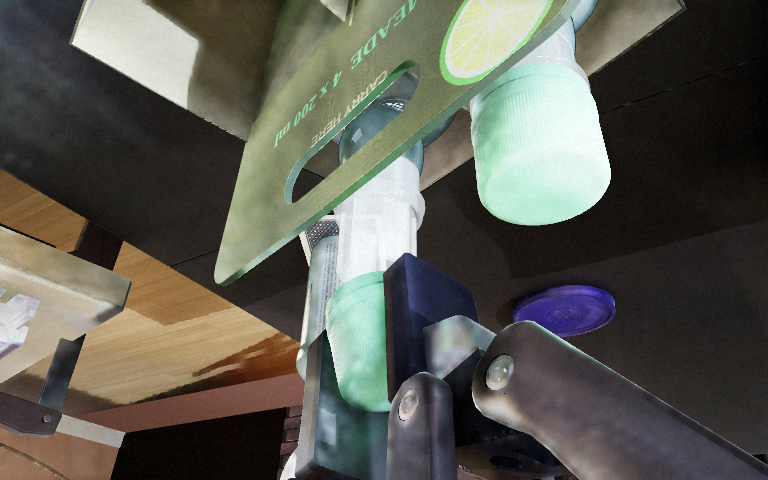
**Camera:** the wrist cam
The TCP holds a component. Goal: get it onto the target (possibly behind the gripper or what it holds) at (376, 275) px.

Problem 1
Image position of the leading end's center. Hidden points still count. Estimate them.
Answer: (375, 305)

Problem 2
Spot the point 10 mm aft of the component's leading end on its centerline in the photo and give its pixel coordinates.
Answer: (384, 337)

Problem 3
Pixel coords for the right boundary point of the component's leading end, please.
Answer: (423, 298)

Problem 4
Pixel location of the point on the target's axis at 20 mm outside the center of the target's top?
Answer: (373, 349)

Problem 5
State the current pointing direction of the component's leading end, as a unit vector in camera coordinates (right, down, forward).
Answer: [-0.21, -0.67, 0.71]

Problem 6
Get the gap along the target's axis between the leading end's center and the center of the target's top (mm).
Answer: 8.3

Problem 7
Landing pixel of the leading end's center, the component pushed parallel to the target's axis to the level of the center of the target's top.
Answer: (376, 276)

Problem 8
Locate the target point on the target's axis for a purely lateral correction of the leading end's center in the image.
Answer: (375, 304)

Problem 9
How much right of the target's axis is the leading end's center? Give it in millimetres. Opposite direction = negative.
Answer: 0.0

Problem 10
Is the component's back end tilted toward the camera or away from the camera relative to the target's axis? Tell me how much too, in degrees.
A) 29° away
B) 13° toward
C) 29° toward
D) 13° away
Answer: B

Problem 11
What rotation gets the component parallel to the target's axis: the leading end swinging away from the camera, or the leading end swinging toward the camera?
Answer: Toward

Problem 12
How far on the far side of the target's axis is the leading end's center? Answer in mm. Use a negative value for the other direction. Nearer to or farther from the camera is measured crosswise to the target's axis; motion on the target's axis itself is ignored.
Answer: 0.3

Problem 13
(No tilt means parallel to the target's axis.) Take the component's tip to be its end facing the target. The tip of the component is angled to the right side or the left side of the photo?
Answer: It is angled to the left side.

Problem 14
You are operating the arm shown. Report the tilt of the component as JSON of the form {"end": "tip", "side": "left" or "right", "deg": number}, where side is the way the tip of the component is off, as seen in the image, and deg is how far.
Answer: {"end": "tip", "side": "left", "deg": 13}
